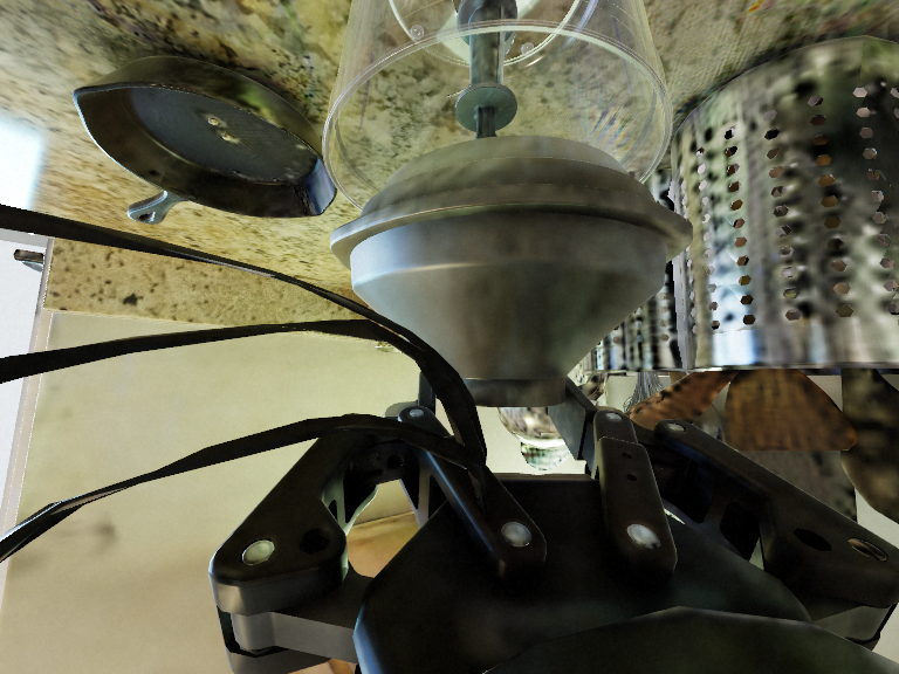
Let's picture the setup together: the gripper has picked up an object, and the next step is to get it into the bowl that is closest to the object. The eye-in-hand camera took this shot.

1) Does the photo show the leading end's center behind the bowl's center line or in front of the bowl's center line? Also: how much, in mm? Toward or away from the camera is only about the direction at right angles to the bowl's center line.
Behind, 6 mm
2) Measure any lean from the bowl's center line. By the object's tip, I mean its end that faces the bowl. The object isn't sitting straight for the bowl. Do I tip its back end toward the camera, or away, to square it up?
Toward
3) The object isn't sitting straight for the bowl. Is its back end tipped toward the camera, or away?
Away
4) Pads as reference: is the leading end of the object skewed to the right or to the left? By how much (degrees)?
Left, 1°
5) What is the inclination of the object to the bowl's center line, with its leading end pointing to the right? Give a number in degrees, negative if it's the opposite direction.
0
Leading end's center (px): (500, 205)
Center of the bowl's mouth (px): (488, 179)
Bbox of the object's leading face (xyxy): [382, 132, 629, 241]
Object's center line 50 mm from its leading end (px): (499, 316)
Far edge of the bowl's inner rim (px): (490, 240)
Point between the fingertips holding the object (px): (491, 387)
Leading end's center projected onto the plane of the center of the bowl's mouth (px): (500, 186)
